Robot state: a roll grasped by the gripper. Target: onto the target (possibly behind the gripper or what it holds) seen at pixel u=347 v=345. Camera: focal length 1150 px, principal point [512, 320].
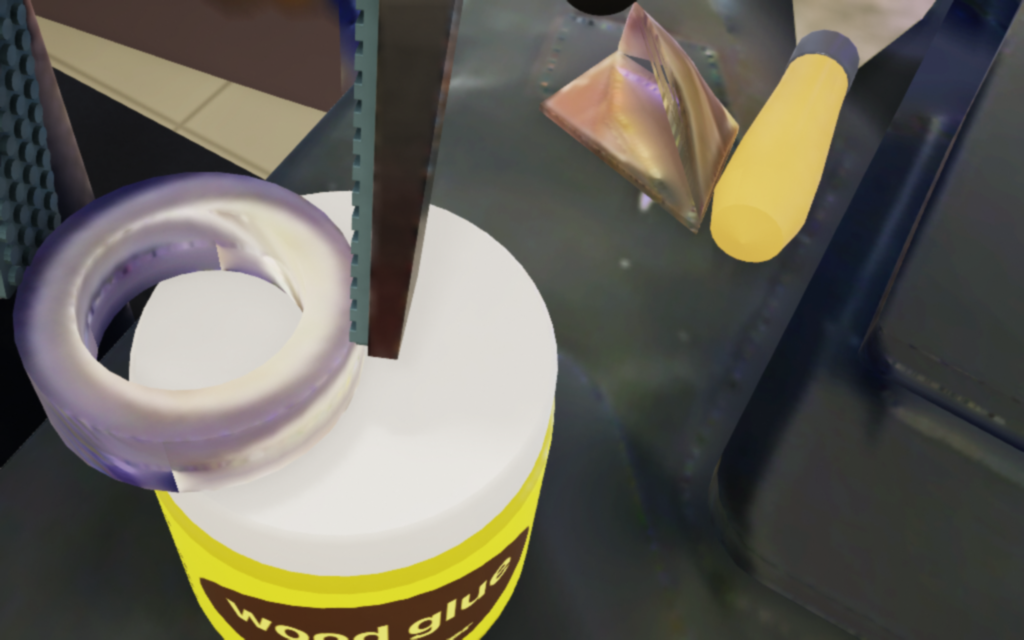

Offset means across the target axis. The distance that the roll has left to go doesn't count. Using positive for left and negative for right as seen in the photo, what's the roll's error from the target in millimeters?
+24.2 mm
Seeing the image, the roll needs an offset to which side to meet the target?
The right
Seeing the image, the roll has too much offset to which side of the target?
The left
